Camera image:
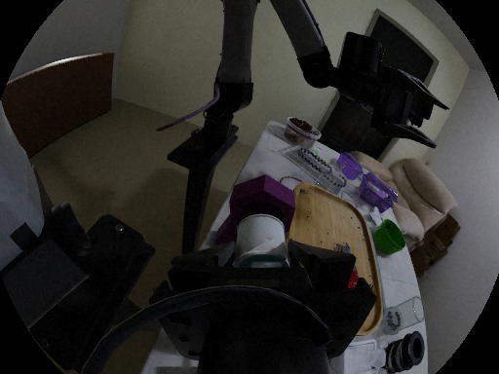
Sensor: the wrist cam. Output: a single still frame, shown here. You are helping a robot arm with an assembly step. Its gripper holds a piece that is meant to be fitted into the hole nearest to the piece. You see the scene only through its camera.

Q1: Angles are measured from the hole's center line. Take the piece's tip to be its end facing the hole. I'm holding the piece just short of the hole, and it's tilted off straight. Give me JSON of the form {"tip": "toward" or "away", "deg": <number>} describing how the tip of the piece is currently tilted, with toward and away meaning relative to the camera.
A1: {"tip": "away", "deg": 5.6}

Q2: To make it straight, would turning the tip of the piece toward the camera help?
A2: Yes

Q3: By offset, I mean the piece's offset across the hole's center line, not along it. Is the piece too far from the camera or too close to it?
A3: Too close to the camera, by 5.3 mm.

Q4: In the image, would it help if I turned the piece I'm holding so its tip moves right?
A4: Yes
